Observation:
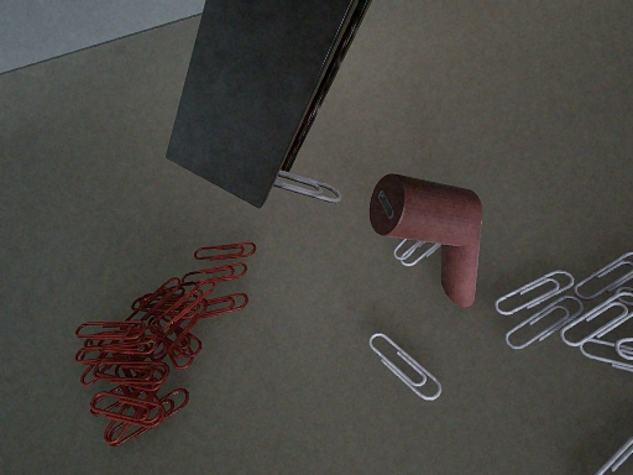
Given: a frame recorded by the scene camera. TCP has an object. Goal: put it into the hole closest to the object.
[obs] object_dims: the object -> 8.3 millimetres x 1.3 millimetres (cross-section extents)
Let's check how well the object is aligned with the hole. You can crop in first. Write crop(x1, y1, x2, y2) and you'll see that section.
crop(250, 130, 430, 310)
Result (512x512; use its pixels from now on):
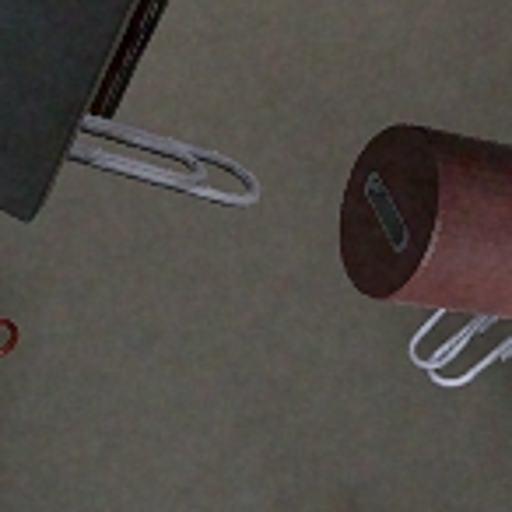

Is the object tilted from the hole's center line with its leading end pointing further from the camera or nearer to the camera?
nearer

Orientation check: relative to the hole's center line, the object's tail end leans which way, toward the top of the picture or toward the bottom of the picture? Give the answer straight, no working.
up

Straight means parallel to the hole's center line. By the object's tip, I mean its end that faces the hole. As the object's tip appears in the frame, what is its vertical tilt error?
Tip tilted down
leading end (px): [260, 190]
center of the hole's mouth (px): [385, 211]
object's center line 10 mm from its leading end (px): [163, 161]
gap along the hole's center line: 14.3 mm
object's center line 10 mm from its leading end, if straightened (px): [163, 173]
